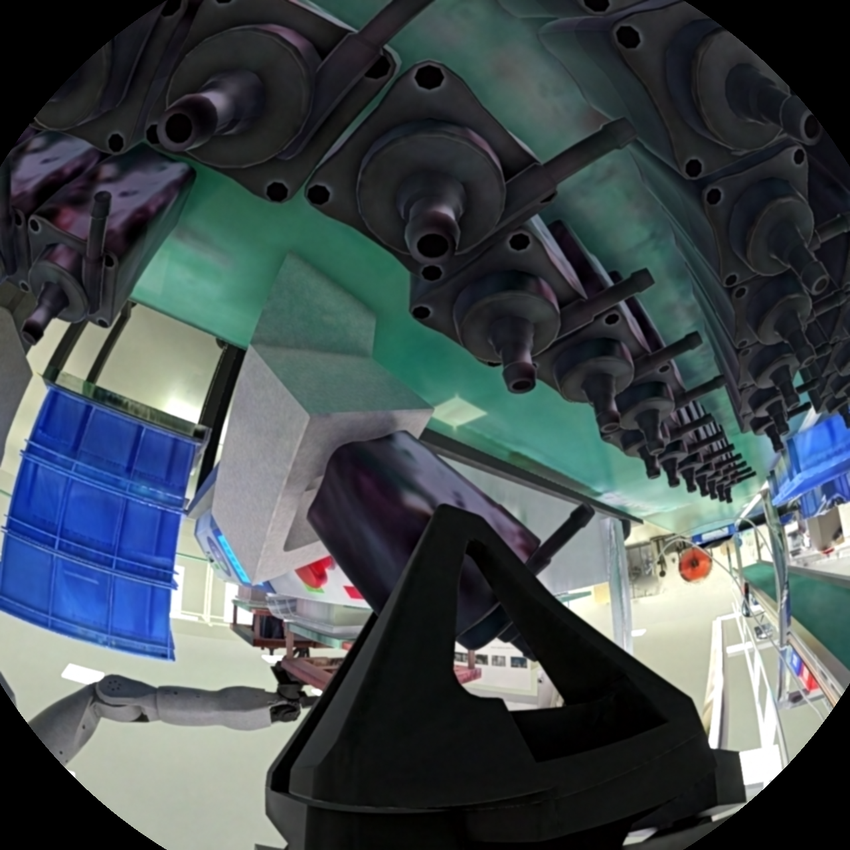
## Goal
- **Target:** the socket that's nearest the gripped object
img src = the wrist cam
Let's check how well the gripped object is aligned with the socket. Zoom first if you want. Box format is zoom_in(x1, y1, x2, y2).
zoom_in(170, 240, 680, 750)
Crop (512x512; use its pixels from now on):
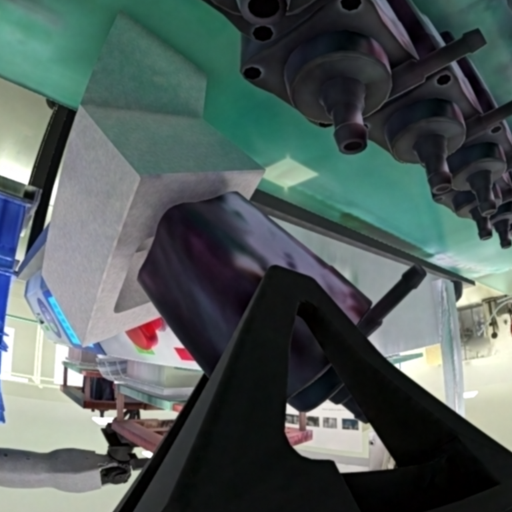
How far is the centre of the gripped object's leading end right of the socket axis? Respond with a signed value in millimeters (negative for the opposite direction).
14.5
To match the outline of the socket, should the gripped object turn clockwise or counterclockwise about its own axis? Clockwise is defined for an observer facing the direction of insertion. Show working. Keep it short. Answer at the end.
Across its leading end, its midline runs from (170, 269) to (207, 195)
Matched to the socket, that would run from (168, 269) to (209, 194)
So it's rolled about 4° counterclockwise
Answer: clockwise
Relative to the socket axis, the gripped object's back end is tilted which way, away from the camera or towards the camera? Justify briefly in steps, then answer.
If it were straight, the gripped object would be seen about 63° from end-on
It's seen about 66° from end-on
Its back end leans 66 - 63 = 3° away from the camera, so its leading end points towards the camera
Answer: away
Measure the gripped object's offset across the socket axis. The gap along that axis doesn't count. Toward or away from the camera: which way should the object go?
Away from the camera
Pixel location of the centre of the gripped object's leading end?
(187, 235)
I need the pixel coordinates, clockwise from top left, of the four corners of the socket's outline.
(140, 239), (222, 221), (185, 288), (110, 316)
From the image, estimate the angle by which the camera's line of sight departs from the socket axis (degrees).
65°
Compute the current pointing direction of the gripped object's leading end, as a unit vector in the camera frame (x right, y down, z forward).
[-0.69, -0.62, 0.38]
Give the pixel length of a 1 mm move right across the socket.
2.4
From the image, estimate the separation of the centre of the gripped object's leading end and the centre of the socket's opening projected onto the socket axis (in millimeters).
4.0 mm
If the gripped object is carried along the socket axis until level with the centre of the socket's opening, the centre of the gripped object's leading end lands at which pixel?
(180, 228)
